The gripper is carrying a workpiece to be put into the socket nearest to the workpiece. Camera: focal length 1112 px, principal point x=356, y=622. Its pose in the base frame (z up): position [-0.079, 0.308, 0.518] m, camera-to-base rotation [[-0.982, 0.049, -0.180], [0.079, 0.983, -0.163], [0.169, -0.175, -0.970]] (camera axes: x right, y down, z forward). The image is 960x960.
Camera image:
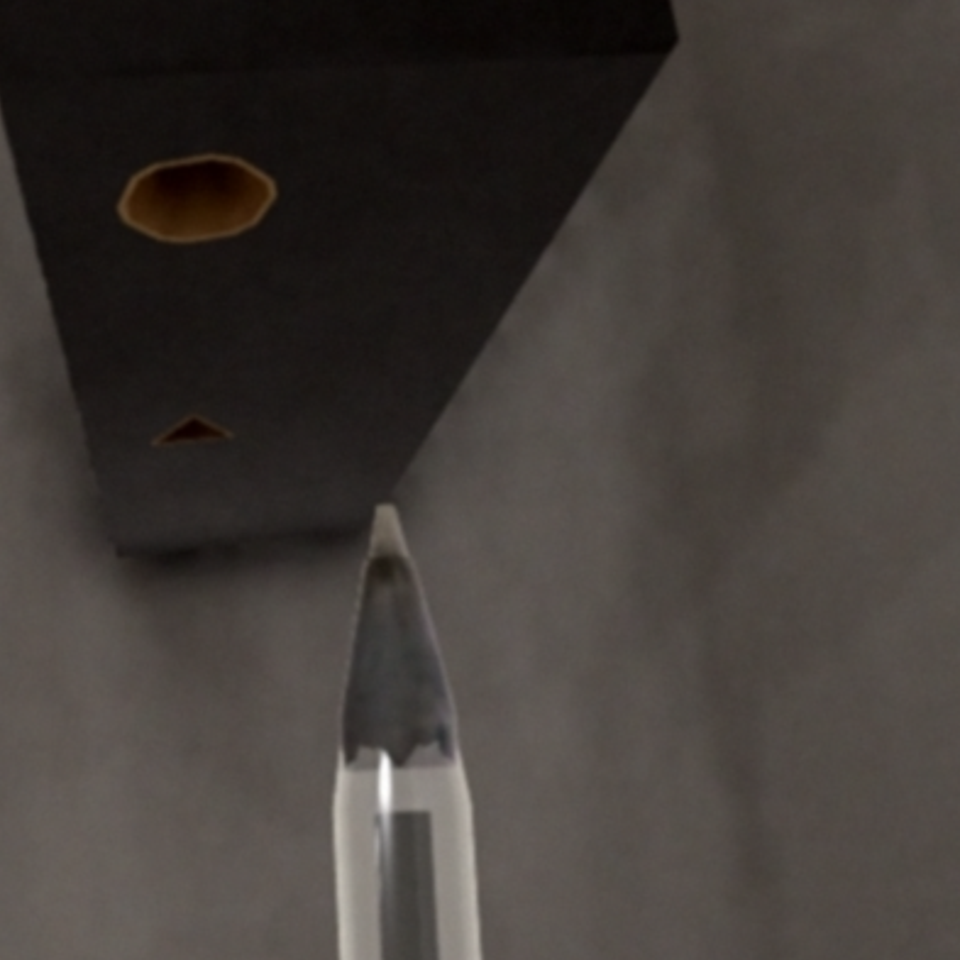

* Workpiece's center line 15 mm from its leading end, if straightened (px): x=428, y=764
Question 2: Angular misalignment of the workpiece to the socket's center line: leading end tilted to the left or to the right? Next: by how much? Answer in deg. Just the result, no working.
6° right
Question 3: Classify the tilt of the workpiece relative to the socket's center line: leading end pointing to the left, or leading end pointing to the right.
Right
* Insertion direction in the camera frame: [-0.16, -0.98, 0.15]
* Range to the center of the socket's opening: 7.6 cm
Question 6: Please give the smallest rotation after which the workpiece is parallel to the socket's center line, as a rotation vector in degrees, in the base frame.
[2, 0, 6]
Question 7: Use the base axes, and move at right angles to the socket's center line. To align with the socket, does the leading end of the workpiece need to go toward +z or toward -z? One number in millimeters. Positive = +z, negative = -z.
-5
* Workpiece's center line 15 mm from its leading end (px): x=399, y=767
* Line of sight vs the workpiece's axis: 77°
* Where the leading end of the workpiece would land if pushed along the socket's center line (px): x=326, y=152
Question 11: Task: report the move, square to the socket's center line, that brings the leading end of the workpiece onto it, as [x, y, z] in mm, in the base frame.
[7.7, 0.6, -4.8]
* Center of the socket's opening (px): x=197, y=201
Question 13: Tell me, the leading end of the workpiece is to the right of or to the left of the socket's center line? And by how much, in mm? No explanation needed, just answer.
8 mm right
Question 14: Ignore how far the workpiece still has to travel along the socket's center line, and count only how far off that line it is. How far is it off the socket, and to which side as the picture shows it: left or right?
8 mm to the right
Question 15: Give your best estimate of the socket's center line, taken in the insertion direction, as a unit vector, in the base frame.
[0.08, -1.00, 0.00]
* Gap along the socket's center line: 22 mm
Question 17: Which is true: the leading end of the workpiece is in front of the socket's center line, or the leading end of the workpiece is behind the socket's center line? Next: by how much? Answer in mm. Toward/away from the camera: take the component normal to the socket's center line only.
3 mm in front
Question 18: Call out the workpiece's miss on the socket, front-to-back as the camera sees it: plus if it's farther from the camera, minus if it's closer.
-3 mm
